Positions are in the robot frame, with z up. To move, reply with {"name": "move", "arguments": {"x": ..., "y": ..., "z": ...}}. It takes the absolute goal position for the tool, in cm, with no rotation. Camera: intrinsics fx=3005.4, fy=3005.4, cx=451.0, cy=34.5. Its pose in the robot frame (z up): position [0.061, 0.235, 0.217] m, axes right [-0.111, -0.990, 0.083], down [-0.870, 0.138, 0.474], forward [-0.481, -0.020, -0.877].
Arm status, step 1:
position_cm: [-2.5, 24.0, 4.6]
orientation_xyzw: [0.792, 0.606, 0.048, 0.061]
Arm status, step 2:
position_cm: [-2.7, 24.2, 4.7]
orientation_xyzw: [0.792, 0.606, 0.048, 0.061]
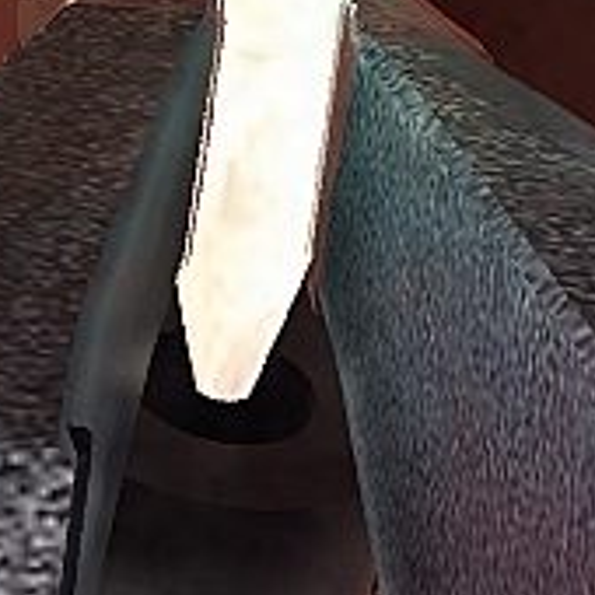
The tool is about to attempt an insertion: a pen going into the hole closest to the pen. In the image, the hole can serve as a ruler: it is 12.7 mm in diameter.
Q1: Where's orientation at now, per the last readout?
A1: [0.792, 0.606, 0.048, 0.061]

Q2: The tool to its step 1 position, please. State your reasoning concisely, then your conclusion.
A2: Now at [-2.7, 24.2, 4.7]
Move by [0.2, -0.2, -0.1]
x: -2.7 + 0.2 = -2.5
y: 24.2 - 0.2 = 24.0
z: 4.7 - 0.1 = 4.6
=> {"name": "move", "arguments": {"x": -2.5, "y": 24.0, "z": 4.6}}

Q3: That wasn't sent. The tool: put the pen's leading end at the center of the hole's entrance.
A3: {"name": "move", "arguments": {"x": -3.0, "y": 24.3, "z": 4.2}}

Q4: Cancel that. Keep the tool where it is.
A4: {"name": "move", "arguments": {"x": -2.7, "y": 24.2, "z": 4.7}}
